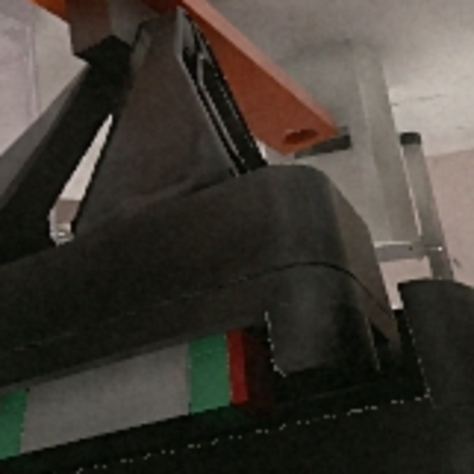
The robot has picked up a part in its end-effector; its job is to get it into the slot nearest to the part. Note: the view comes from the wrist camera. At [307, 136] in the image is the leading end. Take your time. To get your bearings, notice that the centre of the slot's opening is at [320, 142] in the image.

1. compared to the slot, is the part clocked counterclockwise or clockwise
counterclockwise

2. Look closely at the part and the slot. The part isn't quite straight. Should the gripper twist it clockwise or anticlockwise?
clockwise

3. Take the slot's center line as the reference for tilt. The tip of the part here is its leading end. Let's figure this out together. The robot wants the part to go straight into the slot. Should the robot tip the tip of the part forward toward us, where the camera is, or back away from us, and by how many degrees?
Forward toward us, 6 degrees.

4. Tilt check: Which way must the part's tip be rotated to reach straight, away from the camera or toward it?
The tip must be rotated 6° toward the camera.

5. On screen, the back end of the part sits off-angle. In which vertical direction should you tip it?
Down

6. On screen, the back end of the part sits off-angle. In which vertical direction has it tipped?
Up

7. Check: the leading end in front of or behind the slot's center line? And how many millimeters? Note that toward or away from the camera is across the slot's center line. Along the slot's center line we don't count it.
1.0 mm behind

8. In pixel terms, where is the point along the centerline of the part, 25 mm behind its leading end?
[285, 119]

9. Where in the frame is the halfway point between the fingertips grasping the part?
[156, 45]

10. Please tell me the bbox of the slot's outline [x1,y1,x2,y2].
[291, 125, 352, 159]

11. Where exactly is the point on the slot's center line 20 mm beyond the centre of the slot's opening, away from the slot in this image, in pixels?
[297, 137]

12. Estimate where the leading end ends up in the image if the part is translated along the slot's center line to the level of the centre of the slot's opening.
[319, 138]

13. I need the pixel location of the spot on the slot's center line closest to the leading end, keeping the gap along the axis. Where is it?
[309, 140]

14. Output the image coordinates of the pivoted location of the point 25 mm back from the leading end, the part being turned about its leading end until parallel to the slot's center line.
[275, 128]
